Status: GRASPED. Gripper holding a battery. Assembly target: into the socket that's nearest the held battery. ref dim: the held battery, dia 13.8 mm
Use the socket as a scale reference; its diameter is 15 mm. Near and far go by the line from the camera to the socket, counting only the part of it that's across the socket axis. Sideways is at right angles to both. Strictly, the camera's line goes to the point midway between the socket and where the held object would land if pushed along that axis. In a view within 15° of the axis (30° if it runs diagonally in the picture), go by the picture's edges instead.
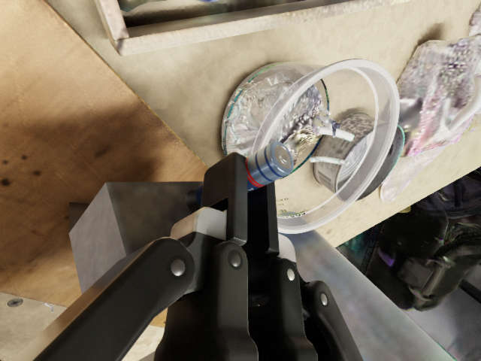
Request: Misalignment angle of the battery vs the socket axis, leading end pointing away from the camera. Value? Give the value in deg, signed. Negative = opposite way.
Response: 9.1
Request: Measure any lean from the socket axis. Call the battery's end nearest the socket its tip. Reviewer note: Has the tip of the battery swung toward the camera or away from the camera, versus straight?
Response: The tip has swung 9.1° away from the camera.
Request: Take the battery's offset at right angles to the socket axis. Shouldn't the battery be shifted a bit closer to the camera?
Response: Yes
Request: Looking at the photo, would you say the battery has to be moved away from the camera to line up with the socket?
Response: No
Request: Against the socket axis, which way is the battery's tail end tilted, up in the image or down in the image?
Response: down
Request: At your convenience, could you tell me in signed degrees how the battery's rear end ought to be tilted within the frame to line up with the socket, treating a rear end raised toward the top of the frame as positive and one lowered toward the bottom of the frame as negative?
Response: +8.1°
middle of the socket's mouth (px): (198,203)
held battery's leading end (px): (206,197)
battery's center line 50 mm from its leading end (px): (284,155)
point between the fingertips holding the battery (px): (239,172)
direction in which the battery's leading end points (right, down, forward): [-0.67, 0.35, 0.65]
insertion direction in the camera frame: [-0.66, 0.53, 0.54]
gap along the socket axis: 2.5 mm
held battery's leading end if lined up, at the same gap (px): (201,200)
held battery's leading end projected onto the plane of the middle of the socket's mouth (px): (203,199)
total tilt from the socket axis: 12.2 deg
